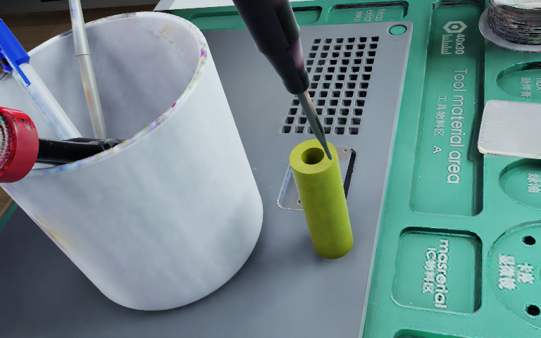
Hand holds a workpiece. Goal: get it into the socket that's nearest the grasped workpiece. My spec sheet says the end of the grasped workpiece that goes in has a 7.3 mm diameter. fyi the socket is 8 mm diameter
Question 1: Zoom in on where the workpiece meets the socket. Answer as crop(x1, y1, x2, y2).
crop(280, 90, 380, 190)
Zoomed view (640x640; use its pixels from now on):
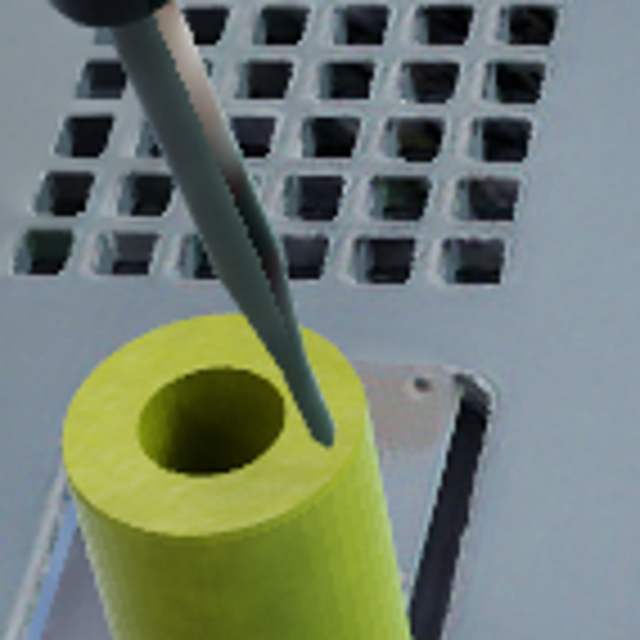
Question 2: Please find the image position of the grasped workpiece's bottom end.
x=329, y=446
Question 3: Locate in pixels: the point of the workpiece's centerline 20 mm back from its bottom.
x=218, y=191
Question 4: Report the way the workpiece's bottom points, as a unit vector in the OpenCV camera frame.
[0.35, 0.59, 0.73]
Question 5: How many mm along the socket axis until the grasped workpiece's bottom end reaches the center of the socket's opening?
0.9 mm
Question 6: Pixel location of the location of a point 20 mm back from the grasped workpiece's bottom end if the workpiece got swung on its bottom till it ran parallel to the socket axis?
x=271, y=158
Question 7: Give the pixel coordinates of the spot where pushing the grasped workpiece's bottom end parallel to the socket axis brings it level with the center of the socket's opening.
x=331, y=457
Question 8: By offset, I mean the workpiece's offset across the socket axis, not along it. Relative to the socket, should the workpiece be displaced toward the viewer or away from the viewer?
Away from the viewer
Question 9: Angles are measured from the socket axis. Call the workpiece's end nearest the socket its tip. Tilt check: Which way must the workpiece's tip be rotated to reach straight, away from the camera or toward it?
The tip must be rotated 3° toward the camera.
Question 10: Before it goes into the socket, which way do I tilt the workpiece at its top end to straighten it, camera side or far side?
Far side
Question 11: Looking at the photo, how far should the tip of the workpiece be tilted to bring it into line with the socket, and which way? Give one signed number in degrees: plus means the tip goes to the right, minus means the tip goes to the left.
-8°
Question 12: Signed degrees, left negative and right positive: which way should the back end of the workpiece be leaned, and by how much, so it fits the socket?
+8°
